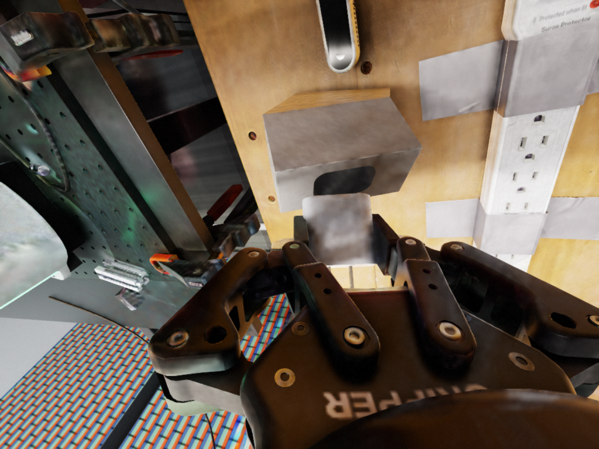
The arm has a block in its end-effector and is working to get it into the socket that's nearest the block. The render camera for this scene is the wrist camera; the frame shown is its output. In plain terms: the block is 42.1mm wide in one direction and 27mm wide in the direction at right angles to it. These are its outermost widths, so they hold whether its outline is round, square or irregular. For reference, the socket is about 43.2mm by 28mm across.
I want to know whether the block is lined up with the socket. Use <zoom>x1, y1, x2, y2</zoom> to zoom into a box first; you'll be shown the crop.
<zoom>230, 140, 410, 320</zoom>
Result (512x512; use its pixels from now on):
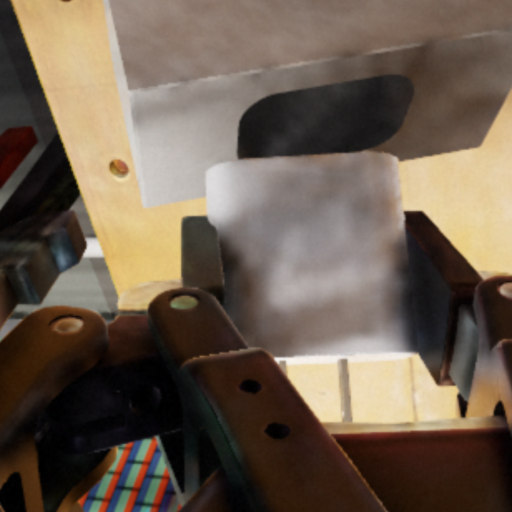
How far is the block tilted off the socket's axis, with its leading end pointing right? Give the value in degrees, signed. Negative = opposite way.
+15
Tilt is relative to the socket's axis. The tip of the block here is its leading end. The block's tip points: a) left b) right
b
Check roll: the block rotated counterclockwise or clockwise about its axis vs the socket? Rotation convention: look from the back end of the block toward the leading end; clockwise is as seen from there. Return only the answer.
Counterclockwise
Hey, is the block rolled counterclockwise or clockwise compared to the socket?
Counterclockwise
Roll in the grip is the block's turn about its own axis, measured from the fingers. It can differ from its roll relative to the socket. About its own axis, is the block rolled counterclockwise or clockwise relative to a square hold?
Counterclockwise
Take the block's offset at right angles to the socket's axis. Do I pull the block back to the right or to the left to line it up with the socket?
right
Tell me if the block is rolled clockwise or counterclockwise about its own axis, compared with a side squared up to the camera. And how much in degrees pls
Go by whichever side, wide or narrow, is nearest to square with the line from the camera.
Clockwise, 4°
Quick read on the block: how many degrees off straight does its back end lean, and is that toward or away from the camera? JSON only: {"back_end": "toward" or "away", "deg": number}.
{"back_end": "away", "deg": 14}
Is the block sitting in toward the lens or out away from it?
in
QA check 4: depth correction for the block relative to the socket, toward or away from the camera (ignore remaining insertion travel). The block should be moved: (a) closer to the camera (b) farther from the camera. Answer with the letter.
b
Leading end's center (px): [299, 175]
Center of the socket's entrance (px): [324, 123]
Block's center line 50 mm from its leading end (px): [315, 401]
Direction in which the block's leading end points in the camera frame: [-0.03, -0.97, 0.22]
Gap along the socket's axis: 16 mm
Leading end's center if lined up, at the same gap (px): [344, 175]
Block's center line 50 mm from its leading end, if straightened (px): [372, 382]
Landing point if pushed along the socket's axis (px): [281, 122]
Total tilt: 20°
